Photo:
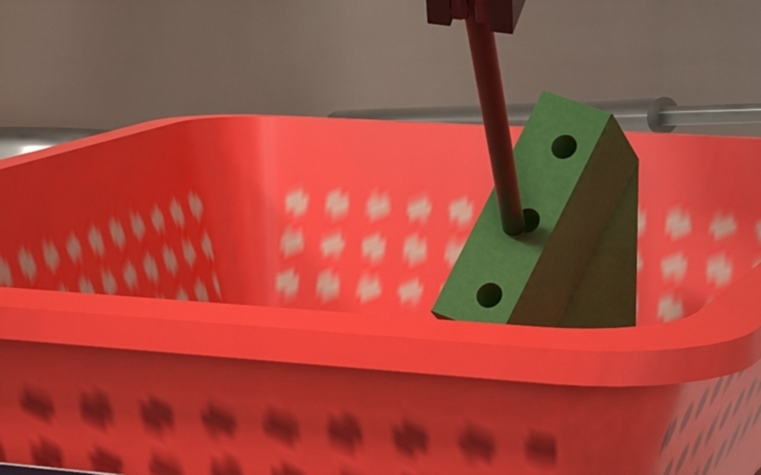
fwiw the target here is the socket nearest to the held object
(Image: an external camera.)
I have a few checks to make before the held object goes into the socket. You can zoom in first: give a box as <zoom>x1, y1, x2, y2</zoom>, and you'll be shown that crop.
<zoom>460, 170, 560, 270</zoom>
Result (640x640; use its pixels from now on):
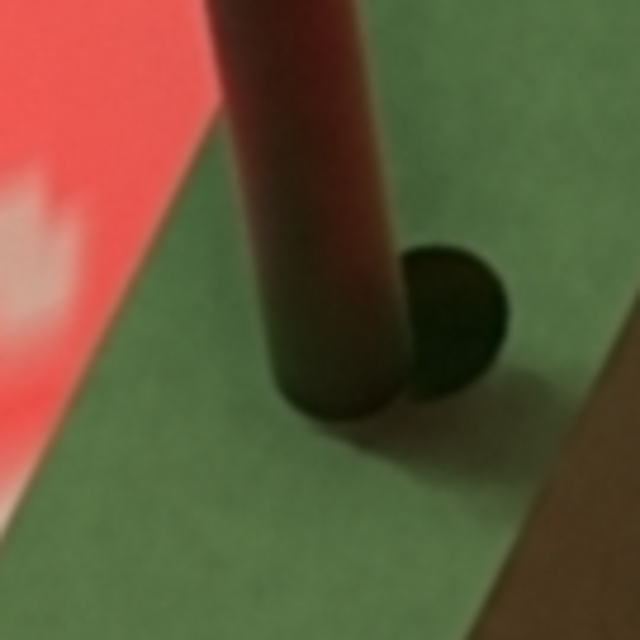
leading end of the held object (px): (341, 360)
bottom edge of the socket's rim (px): (429, 401)
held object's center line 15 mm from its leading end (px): (312, 189)
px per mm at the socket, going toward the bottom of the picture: 24.7
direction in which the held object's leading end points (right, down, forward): [0.12, 0.41, 0.90]
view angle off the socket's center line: 28°
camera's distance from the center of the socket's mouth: 59.6 cm

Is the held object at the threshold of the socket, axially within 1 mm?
yes
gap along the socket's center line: 0.7 mm
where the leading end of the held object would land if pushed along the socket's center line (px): (346, 367)

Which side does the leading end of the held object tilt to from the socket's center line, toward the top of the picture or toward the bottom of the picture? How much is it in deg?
down, 1°

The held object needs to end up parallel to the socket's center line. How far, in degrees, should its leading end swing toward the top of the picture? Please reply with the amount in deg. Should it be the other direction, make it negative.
1

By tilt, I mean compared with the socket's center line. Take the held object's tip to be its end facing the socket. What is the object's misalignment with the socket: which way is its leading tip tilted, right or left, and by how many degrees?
Left, 12 degrees

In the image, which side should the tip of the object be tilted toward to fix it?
Right

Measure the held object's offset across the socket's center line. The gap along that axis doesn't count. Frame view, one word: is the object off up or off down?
down

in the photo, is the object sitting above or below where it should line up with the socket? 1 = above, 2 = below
2
